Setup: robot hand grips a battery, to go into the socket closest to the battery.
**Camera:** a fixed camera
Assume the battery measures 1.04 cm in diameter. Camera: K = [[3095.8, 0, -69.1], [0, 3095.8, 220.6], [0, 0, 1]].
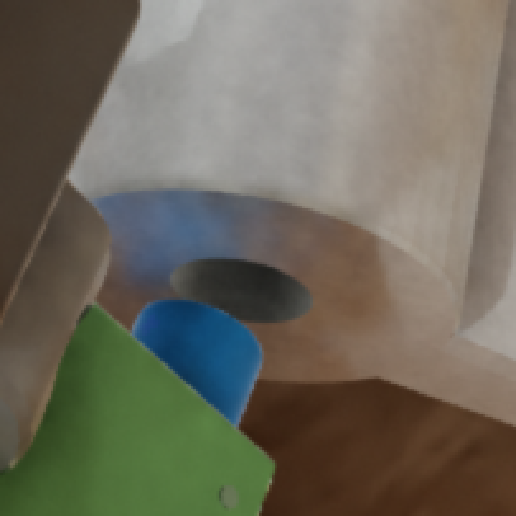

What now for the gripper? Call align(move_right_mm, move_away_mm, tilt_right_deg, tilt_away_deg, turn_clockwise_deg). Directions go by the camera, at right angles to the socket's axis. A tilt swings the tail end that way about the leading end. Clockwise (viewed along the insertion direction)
align(2.2, -3.8, 9, 5, 0)
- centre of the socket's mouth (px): (241, 291)
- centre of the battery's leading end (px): (206, 323)
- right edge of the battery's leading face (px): (268, 344)
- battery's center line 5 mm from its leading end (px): (185, 375)
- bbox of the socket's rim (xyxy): [170, 258, 312, 322]
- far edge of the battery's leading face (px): (200, 353)
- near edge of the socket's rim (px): (247, 260)
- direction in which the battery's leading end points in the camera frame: [0.37, -0.80, 0.48]
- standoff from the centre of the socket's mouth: 1.5 mm
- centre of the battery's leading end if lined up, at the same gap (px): (238, 308)
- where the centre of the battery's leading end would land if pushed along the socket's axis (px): (209, 305)
